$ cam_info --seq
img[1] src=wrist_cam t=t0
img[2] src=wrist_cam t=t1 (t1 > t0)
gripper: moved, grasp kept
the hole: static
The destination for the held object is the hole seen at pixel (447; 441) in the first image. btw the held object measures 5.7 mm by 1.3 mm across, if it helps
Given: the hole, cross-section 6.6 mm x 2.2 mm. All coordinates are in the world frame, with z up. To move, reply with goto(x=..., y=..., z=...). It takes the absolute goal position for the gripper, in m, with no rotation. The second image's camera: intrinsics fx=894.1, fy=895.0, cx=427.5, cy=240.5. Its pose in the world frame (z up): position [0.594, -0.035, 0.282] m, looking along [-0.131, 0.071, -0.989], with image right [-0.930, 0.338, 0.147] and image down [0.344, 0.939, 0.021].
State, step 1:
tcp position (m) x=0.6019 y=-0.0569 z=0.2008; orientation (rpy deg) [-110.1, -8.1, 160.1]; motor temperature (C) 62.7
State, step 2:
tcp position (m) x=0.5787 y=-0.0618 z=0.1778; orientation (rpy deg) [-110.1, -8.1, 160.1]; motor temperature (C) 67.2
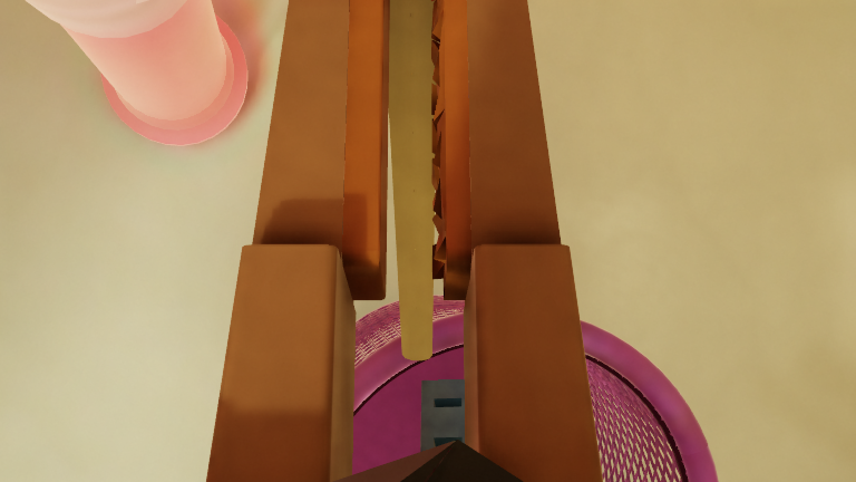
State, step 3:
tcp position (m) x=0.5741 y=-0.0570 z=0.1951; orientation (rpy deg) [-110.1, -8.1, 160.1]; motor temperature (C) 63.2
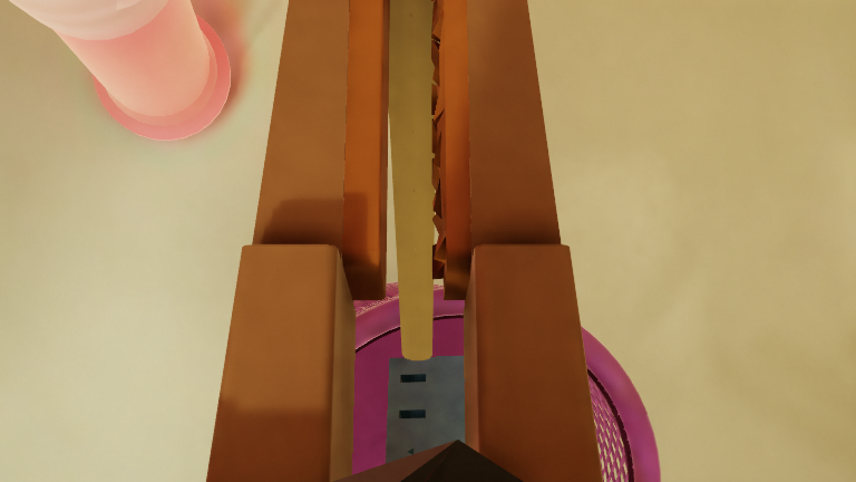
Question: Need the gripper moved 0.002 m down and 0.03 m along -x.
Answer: goto(x=0.5441, y=-0.0570, z=0.1931)

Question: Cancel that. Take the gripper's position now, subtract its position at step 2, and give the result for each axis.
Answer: x=-0.0046 y=0.0048 z=0.0173
